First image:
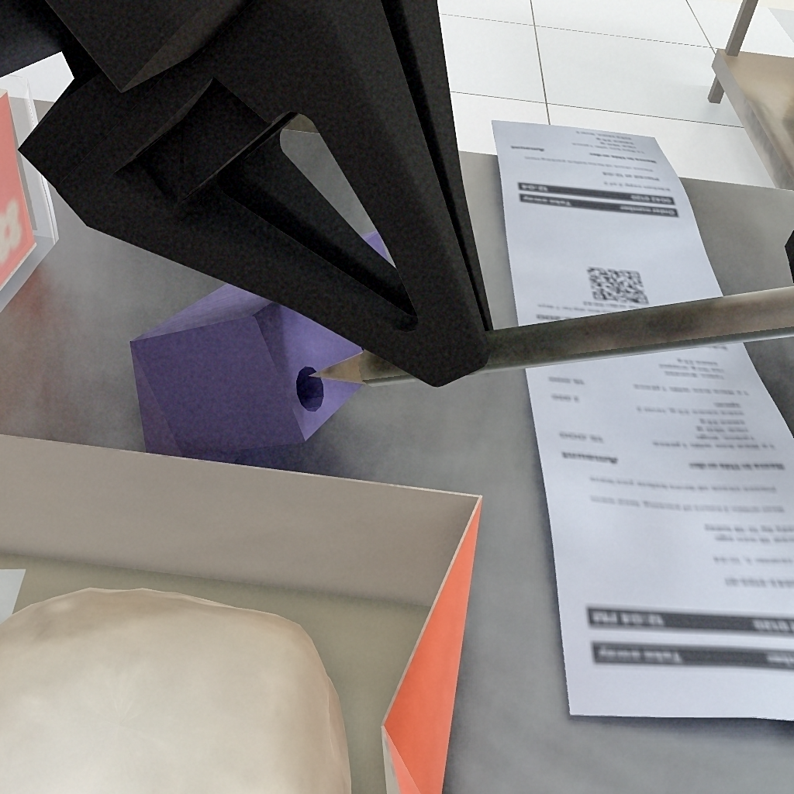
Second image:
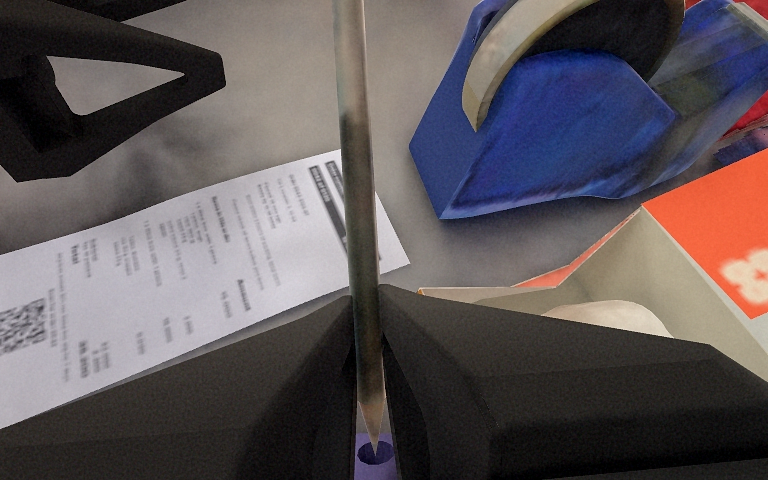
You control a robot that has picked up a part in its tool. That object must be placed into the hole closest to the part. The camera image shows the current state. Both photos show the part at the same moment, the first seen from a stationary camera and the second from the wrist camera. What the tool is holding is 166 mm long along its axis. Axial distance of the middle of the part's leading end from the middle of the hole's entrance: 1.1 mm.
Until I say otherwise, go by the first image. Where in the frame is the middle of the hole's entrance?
x=310, y=389

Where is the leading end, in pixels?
x=308, y=375

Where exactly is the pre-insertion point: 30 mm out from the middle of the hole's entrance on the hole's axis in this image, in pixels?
x=424, y=371

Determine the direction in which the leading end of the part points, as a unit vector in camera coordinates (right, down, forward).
[-0.86, 0.10, 0.50]

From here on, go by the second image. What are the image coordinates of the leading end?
x=375, y=456

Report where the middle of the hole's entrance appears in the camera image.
x=375, y=452

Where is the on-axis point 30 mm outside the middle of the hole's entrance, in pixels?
x=368, y=347

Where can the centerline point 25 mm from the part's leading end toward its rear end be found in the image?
x=369, y=365

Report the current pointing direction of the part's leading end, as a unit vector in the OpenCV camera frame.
[0.06, 1.00, 0.03]

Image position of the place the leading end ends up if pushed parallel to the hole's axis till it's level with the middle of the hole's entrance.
x=375, y=460

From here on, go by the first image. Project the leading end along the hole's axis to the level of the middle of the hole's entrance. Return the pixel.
x=304, y=376

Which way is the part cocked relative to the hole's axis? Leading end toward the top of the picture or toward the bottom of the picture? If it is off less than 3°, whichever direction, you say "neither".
neither

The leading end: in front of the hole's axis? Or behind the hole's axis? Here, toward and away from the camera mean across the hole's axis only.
in front

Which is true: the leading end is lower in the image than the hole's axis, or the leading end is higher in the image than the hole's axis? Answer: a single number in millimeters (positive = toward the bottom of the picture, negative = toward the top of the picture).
-3.0
